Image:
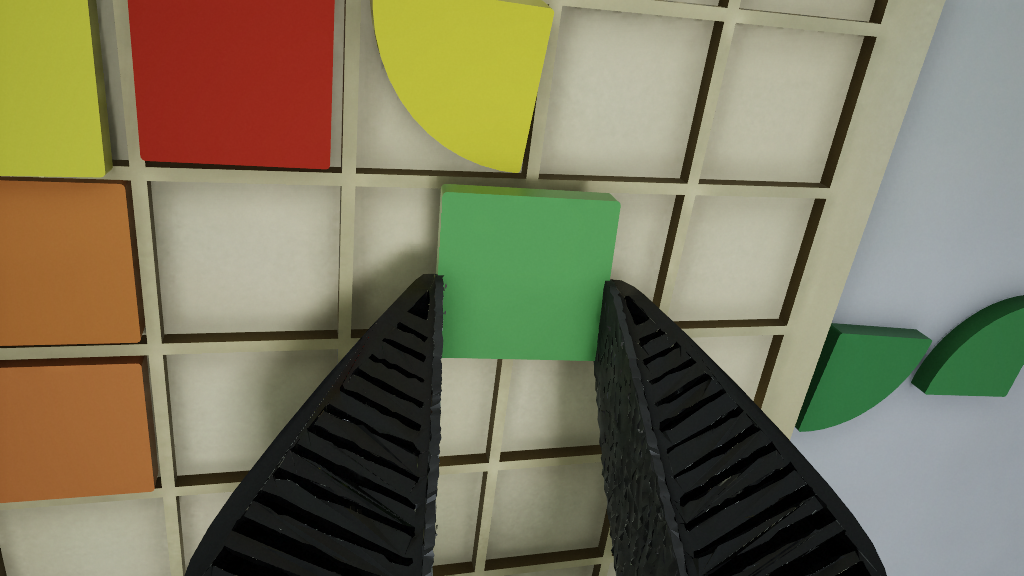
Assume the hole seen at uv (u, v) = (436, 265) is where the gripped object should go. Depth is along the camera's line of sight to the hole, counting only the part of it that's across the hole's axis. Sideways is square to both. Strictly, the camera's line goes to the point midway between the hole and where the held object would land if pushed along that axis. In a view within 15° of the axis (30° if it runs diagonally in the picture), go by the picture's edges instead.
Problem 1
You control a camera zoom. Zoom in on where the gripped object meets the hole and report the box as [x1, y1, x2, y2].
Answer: [320, 0, 880, 560]
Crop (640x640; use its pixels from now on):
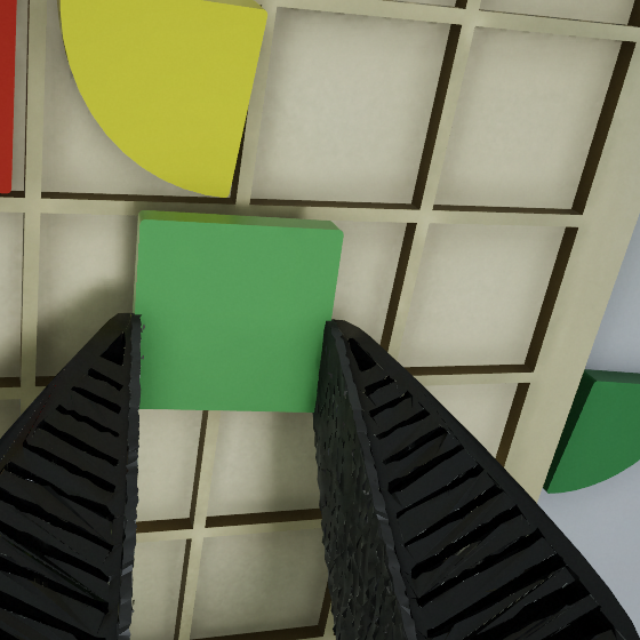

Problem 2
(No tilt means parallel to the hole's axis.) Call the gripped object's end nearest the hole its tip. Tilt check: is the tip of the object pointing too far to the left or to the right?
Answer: right

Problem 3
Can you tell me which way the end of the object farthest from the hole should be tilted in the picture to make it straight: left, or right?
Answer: Right

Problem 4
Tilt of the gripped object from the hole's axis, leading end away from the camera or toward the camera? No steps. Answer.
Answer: away

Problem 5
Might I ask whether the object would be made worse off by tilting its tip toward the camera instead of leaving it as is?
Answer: No

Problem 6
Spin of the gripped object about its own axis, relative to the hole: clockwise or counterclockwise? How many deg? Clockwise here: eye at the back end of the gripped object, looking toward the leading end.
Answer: counterclockwise, 0.7 degrees
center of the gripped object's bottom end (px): [229, 309]
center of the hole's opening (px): [132, 303]
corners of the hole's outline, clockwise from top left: [39, 211], [234, 217], [213, 382], [34, 387]
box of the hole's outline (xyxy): [34, 211, 234, 387]
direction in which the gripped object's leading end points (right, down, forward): [-0.13, -0.37, 0.92]
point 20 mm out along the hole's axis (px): [158, 367]
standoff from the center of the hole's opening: 13.3 mm
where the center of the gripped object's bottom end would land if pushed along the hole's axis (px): [205, 271]
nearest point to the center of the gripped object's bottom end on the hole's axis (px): [149, 343]
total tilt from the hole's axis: 8.8 degrees
